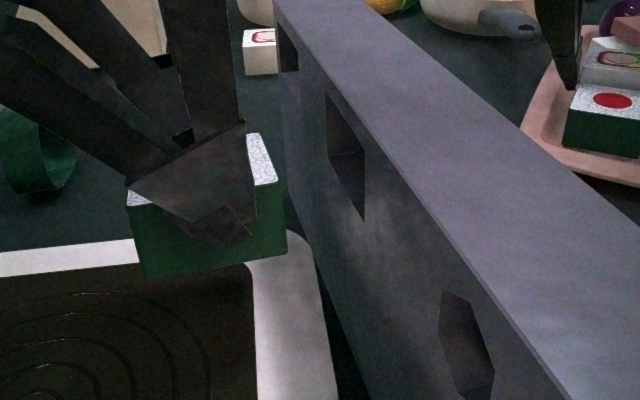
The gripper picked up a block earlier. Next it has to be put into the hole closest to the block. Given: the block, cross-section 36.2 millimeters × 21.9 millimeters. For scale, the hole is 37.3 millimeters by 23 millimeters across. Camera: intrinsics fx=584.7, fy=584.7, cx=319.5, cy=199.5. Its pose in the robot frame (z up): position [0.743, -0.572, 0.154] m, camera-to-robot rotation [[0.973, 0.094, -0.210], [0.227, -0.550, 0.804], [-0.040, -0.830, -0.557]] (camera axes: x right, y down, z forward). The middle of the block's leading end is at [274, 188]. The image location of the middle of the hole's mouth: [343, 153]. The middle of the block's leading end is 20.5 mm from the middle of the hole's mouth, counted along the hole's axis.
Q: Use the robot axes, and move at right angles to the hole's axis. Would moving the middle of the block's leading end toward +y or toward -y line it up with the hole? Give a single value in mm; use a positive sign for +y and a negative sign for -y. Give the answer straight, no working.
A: 1.2

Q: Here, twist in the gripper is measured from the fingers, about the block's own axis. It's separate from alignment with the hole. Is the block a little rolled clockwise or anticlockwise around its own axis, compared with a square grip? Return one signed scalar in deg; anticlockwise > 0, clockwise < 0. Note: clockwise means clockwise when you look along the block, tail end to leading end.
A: 5

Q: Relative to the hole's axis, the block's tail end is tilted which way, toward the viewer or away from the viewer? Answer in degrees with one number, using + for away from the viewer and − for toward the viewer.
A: 1

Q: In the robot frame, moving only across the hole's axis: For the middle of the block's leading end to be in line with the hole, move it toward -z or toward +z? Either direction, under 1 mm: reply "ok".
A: +z

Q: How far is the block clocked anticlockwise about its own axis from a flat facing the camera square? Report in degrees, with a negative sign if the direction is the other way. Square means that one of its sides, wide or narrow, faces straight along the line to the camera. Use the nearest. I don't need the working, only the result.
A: -26

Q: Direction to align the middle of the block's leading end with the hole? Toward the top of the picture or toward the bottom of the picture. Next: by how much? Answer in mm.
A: 6.4 mm up

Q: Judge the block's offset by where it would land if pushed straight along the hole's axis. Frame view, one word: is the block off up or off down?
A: down

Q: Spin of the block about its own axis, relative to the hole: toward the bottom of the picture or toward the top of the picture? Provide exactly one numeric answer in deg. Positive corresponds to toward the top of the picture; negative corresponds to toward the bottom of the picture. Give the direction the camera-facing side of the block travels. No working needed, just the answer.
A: 6

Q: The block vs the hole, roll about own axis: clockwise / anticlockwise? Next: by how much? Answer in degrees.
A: 6° anticlockwise

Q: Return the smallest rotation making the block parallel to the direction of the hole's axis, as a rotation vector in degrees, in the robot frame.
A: [0, 0, 1]

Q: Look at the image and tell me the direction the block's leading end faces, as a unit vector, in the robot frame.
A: [0.89, 0.45, 0.01]

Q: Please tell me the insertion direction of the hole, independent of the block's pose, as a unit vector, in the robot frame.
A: [0.89, 0.46, 0.00]
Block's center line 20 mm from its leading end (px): [201, 201]
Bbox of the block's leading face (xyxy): [260, 131, 289, 254]
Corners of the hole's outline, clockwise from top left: [324, 89], [364, 148], [364, 225], [327, 158]
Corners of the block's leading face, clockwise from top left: [260, 131], [281, 181], [289, 254], [268, 194]
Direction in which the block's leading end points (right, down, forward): [0.97, -0.17, 0.17]
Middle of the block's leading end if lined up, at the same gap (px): [271, 165]
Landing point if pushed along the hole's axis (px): [345, 176]
